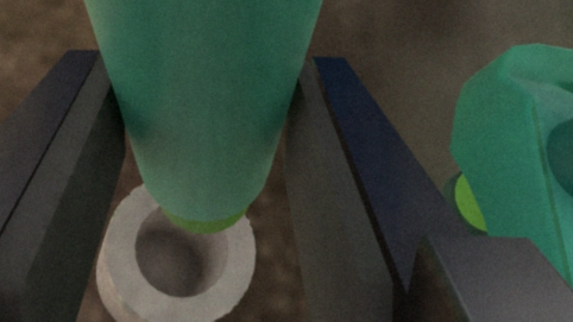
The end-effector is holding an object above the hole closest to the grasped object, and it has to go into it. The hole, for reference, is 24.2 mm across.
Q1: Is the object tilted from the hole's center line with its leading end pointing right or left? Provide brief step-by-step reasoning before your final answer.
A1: Leading end at (204, 186)
50 mm back along its center line: (204, 74)
If it were straight, that would be at (285, 86)
The difference has a component of 79.0 px left
At about 7.49 px/mm, that's 79.0 / 7.49 = 10.5 mm
Its back end leans asin(10.5 / 50) = 12° that way, so its leading end points right
Final answer: Right
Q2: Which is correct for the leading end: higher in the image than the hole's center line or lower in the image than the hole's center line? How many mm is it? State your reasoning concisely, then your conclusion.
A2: Leading end at (204, 186), hole at (182, 247)
Gap along the axis ≈ 34.7 mm
Pushed straight in, it lands at (176, 221)
Its miss has a component of 25.9 px toward the top of the picture
Scale that way ≈ 3.92 px/mm
Offset = 25.9 / 3.92 = 6.6 mm
Final answer: Higher, 6.6 mm
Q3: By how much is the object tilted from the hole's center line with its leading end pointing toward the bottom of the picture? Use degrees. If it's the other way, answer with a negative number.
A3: +1
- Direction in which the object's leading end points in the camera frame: [0.00, 0.41, 0.91]
